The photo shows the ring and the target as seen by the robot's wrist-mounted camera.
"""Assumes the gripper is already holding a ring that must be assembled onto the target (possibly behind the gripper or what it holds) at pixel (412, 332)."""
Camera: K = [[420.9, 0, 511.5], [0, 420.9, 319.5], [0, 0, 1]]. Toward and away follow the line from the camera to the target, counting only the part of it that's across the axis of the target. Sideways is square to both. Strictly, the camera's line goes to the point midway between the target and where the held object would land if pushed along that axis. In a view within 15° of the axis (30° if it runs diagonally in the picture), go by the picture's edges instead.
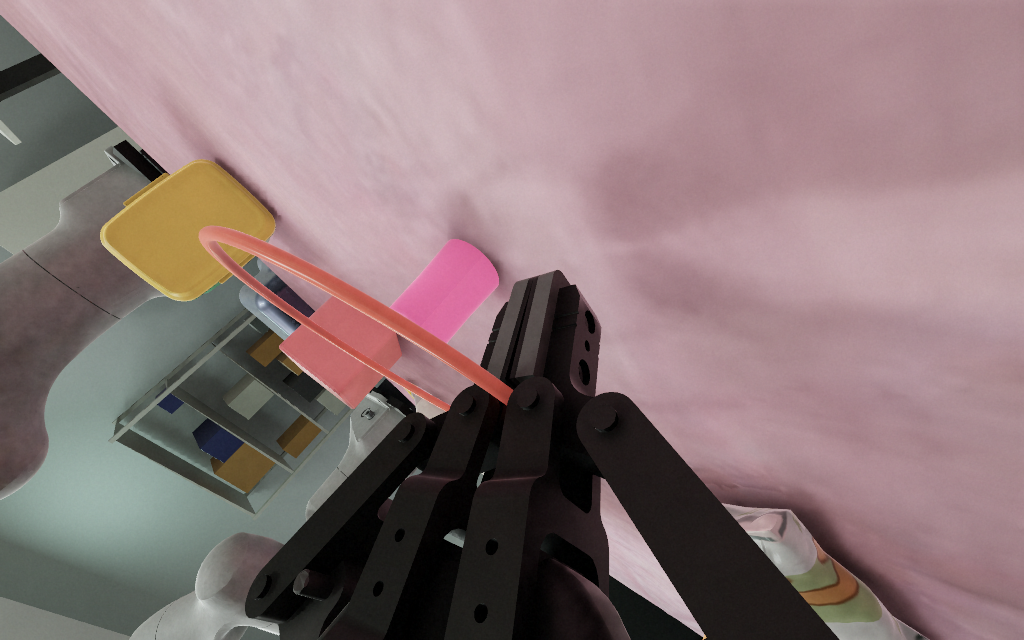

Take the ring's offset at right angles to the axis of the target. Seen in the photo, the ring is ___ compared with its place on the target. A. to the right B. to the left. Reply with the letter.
A

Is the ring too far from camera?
No

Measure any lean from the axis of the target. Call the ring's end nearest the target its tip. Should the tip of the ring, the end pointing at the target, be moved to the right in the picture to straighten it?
Yes

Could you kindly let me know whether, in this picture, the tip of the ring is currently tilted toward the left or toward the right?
The tip is tilted toward the left.

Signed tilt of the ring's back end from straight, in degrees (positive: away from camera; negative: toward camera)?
+4°

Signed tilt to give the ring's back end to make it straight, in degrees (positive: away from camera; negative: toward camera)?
-4°

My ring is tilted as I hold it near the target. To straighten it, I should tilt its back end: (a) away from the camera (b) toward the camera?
b
